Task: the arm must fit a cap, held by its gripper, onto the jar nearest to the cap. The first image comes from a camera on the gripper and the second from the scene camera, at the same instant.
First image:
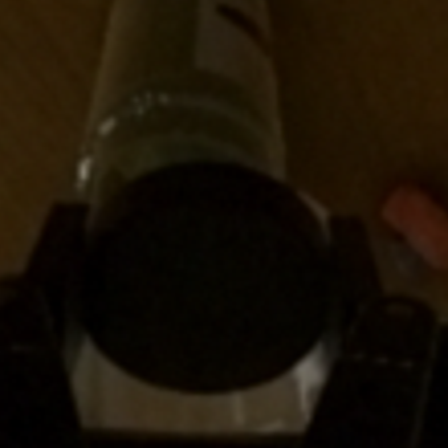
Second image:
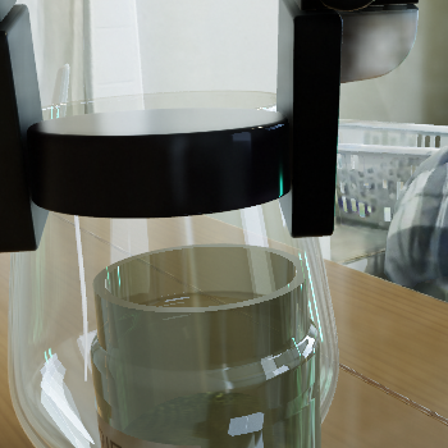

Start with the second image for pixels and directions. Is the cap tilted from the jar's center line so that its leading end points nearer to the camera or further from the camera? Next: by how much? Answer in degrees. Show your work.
If it were straight, the cap would be seen about 78° from end-on
It's seen about 79° from end-on
Its rear end leans 79 - 78 = 1° further from the camera, so its leading end points nearer to the camera
=> 1 deg nearer

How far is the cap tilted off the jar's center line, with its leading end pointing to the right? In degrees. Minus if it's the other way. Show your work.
Leading end at (163, 190)
10 mm back along its center line: (160, 131)
If it were straight, that would be at (158, 132)
The difference has a component of 1.5 px to the right
At about 5.96 px/mm, that's 1.5 / 5.96 = 0.3 mm
Its rear end leans asin(0.3 / 10) = 2° that way, so its leading end points to the left
=> -2
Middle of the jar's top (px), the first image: (180, 218)
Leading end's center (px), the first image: (207, 261)
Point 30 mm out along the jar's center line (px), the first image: (173, 321)
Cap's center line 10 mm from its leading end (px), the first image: (205, 298)
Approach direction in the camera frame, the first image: [-0.06, -0.55, 0.83]
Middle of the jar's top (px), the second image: (200, 273)
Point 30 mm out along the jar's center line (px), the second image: (189, 105)
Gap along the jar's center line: 16.1 mm
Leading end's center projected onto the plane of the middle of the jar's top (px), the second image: (170, 279)
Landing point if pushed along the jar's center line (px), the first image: (208, 210)
